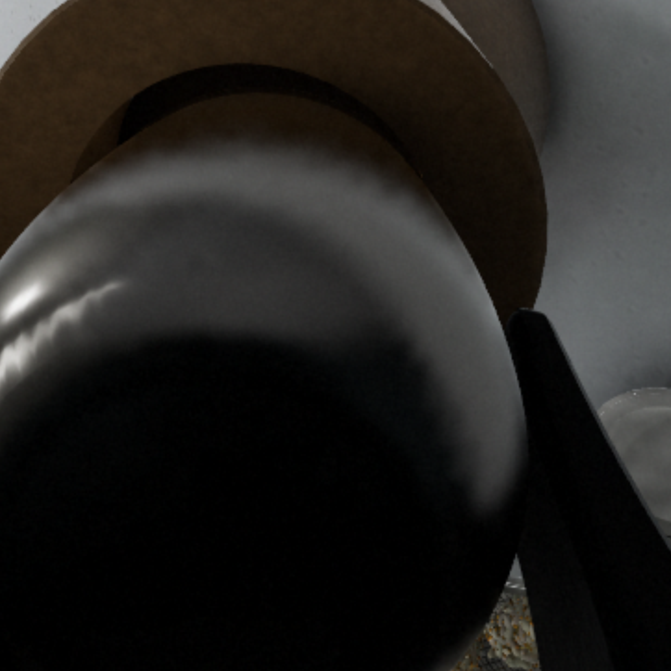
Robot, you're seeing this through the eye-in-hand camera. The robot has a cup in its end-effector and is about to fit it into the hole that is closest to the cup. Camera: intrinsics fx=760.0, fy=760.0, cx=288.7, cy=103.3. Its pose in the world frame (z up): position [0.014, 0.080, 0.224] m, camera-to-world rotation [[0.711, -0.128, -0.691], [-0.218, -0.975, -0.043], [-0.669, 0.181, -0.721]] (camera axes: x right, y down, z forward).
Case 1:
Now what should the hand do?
Swing the cup's tail end 5° away from the camera, pivoting on its leading end. Shift the cup 3.8 mm left. Then push it straight in.

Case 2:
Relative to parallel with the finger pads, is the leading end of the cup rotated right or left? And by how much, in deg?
1° right

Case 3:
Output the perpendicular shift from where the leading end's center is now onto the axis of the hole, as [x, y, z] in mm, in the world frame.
[-2.5, 1.5, 2.3]

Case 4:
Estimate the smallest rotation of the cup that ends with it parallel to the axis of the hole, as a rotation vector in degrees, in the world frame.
[3, -2, -3]

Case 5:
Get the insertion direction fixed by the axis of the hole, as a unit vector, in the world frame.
[-0.58, 0.23, -0.79]
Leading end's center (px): [263, 261]
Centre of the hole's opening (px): [247, 244]
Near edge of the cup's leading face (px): [303, 90]
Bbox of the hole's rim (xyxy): [64, 64, 436, 402]
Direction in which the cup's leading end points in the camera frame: [0.04, -0.21, 0.98]
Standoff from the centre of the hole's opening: 5.4 mm
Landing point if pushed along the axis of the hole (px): [265, 248]
